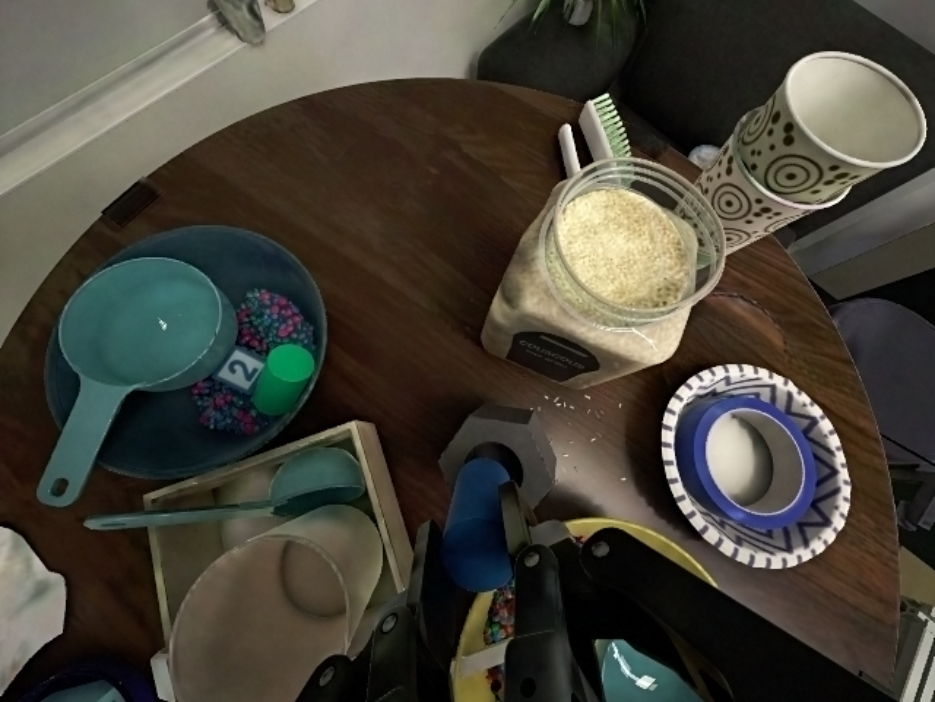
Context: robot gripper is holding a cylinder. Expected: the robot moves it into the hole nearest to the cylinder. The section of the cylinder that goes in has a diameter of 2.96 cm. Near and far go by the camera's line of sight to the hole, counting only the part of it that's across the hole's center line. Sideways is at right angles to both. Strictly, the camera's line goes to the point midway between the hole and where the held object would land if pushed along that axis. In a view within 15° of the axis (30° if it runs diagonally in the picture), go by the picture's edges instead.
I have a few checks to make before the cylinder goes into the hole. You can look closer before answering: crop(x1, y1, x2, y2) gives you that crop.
crop(380, 400, 570, 590)
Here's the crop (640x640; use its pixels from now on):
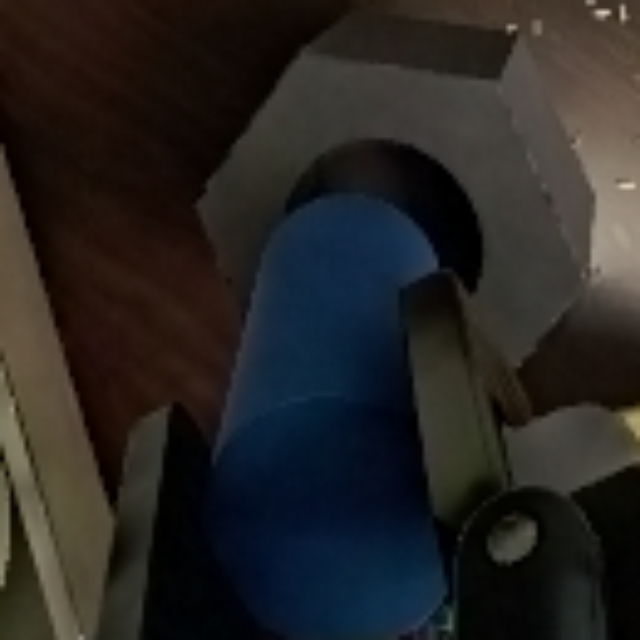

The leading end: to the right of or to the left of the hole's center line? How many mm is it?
left, 1.1 mm

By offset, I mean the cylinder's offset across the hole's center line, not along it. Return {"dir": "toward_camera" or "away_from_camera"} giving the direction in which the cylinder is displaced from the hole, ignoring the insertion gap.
{"dir": "away_from_camera"}

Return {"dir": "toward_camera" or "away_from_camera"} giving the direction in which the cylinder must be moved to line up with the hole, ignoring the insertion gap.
{"dir": "toward_camera"}

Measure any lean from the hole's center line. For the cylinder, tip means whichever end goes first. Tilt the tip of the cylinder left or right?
Right
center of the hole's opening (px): (380, 241)
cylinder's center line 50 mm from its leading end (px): (335, 472)
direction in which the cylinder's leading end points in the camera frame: [0.08, -0.06, 0.99]
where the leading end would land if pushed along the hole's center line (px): (360, 263)
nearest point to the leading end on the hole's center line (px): (370, 258)
